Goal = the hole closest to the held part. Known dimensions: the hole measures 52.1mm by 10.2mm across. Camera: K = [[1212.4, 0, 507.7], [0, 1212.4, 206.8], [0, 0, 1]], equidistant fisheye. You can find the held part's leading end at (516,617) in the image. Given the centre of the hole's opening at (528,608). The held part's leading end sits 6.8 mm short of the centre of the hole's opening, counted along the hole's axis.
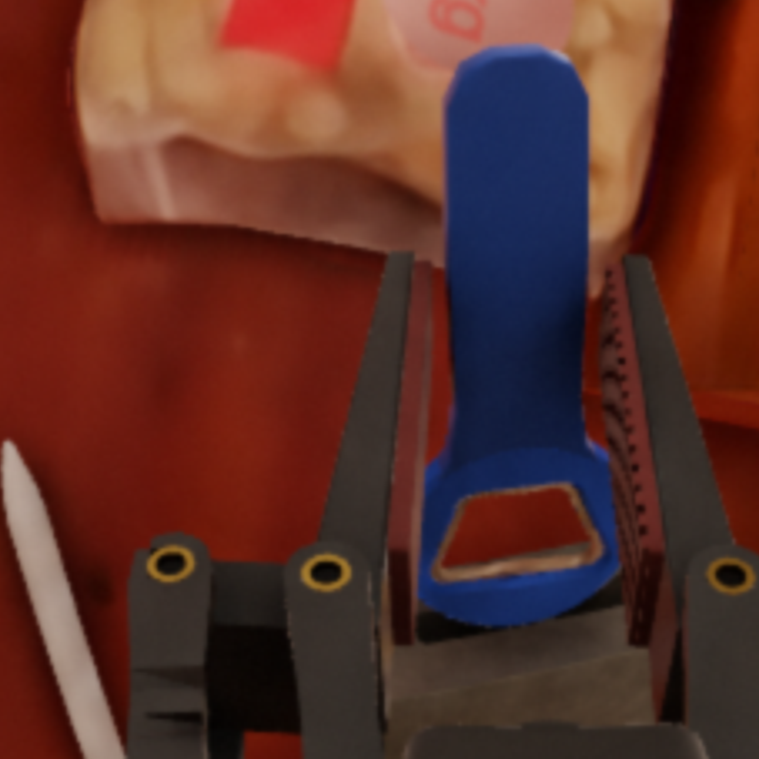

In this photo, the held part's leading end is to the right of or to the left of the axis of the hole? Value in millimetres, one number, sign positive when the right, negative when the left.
-2.6

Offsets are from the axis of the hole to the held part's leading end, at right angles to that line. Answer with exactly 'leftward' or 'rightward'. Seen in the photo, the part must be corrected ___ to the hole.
rightward

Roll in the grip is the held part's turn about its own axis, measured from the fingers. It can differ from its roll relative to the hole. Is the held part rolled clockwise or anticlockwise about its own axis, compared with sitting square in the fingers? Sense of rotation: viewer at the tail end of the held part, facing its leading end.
anticlockwise

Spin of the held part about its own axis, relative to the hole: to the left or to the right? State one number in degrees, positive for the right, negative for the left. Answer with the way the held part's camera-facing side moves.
-6

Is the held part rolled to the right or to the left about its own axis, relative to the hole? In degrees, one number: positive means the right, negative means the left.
-6

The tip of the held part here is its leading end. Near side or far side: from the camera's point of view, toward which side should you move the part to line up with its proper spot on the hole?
Far side

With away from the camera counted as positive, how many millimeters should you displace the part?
10.0 mm

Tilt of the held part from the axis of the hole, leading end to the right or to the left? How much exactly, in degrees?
right, 1°

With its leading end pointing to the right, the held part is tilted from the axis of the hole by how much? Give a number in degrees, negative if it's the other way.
1
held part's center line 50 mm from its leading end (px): (516,429)
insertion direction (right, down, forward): [-0.01, 0.91, 0.41]
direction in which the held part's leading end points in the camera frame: [0.00, 0.91, 0.42]
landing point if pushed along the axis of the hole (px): (515,639)
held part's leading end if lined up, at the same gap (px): (529,586)
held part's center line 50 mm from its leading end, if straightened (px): (519,427)
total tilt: 1°
